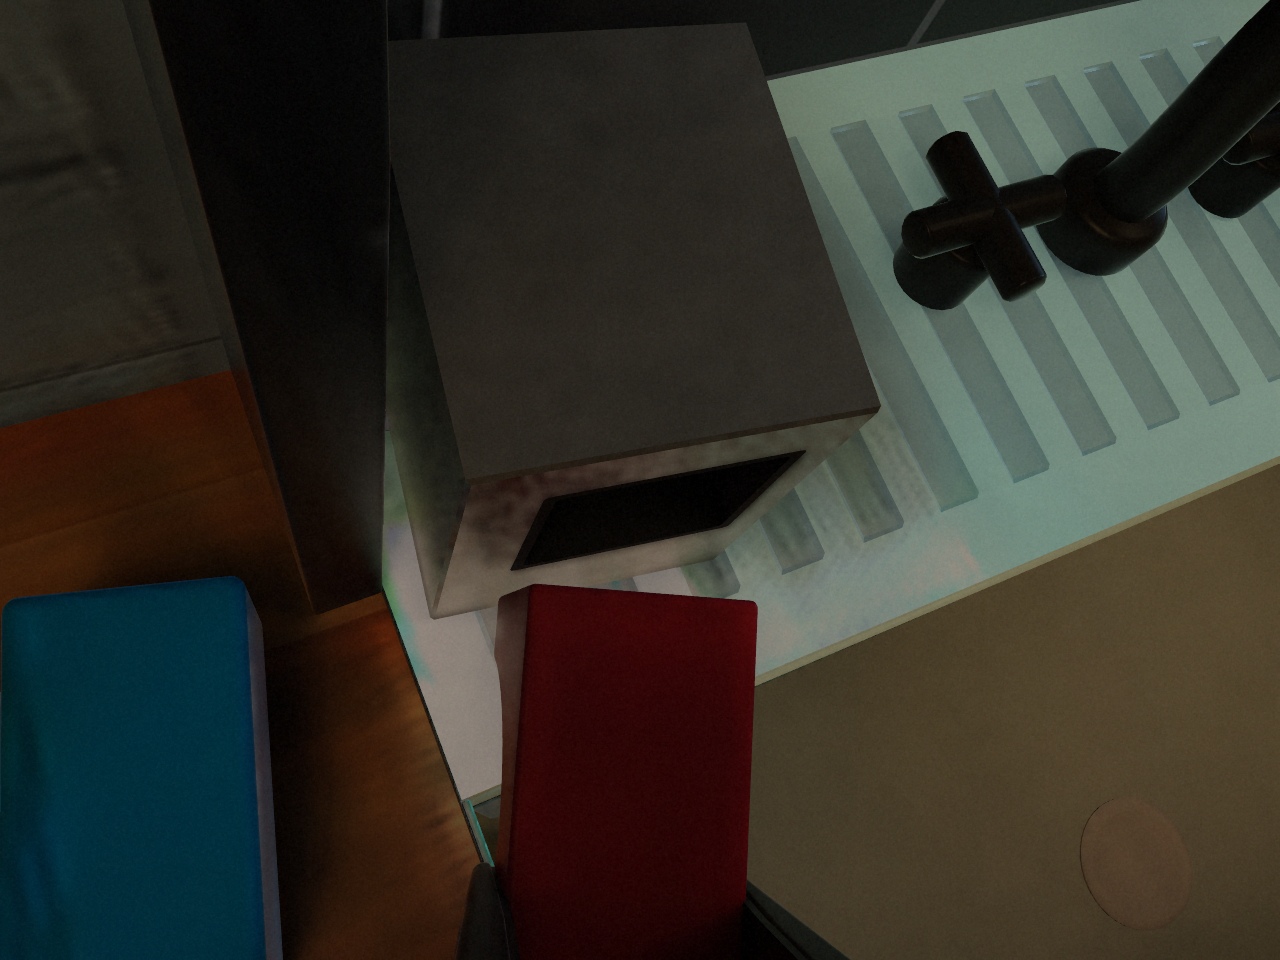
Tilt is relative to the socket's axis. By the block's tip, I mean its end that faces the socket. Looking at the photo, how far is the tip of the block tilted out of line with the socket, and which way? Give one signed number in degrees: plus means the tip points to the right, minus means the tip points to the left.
19°
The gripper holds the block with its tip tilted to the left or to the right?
The tip is tilted to the right.
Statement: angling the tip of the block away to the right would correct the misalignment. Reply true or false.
false
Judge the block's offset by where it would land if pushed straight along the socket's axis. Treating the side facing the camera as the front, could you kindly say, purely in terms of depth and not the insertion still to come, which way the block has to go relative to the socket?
Toward the front
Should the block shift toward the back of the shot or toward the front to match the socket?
Toward the front
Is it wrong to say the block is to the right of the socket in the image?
Yes
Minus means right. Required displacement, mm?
-6.8 mm
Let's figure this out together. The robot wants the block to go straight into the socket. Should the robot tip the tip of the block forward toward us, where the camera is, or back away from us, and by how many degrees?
Back away from us, 5 degrees.
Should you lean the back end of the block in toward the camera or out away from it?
toward
